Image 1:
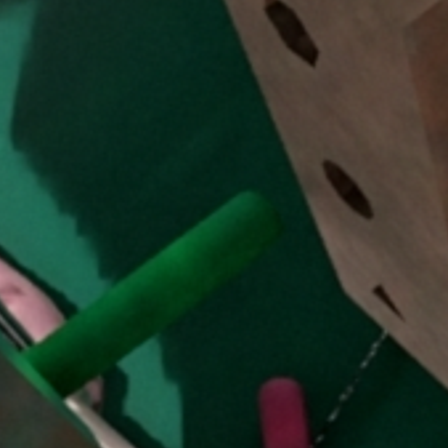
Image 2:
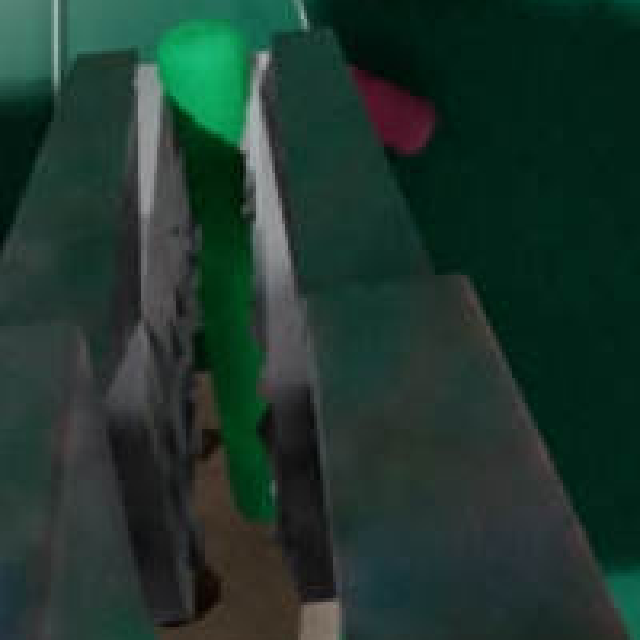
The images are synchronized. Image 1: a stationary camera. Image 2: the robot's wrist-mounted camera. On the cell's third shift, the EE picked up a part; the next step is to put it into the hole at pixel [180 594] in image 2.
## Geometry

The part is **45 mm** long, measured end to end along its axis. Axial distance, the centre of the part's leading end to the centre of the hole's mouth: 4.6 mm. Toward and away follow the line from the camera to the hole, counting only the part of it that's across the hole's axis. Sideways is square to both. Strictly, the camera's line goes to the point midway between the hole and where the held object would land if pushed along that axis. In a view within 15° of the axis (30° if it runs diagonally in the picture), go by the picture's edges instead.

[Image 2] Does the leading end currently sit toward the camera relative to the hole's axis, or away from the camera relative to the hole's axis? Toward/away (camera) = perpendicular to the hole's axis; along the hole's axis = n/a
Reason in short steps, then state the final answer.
Image 2: leading end at (272, 505), hole at (180, 594)
Image 1: leading end at (271, 208), hole at (347, 190)
Let g be the gap along the axis, d the offset away from image 2's camera, and s the offset to the right in image 2
s ≈ 9.0 mm
In image 2 it looks 5.6 mm out along the axis: 0.69 g + 0.72 d - 0.04 s = 5.6
In image 1 it looks 6.8 mm out along the axis: 0.97 g + 0.17 d + 0.19 s = 6.8
Solving: g = 4.6 mm, d = 3.9 mm
Answer: away
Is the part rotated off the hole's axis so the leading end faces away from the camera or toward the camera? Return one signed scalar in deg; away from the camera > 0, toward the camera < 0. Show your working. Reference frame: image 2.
If it were straight, the part would be seen about 47° from end-on
It's seen about 45° from end-on
Its back end leans 47 - 45 = 2° toward the camera, so its leading end points away from the camera
Answer: 2
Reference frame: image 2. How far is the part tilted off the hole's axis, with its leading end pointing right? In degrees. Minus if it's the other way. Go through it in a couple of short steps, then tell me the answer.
Leading end at (272, 505)
30 mm back along its center line: (227, 215)
If it were straight, that would be at (231, 210)
The difference has a component of 5.5 px left
At about 13.46 px/mm, that's 5.5 / 13.46 = 0.4 mm
Its back end leans asin(0.4 / 30) = 1° that way, so its leading end points right
Answer: 1
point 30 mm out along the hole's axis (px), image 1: (70, 402)
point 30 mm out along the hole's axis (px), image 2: (123, 309)
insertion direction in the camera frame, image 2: [0.07, 0.84, 0.53]
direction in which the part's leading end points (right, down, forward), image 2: [0.08, 0.83, 0.55]
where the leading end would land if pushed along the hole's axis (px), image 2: (277, 543)
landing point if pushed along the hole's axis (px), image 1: (308, 179)
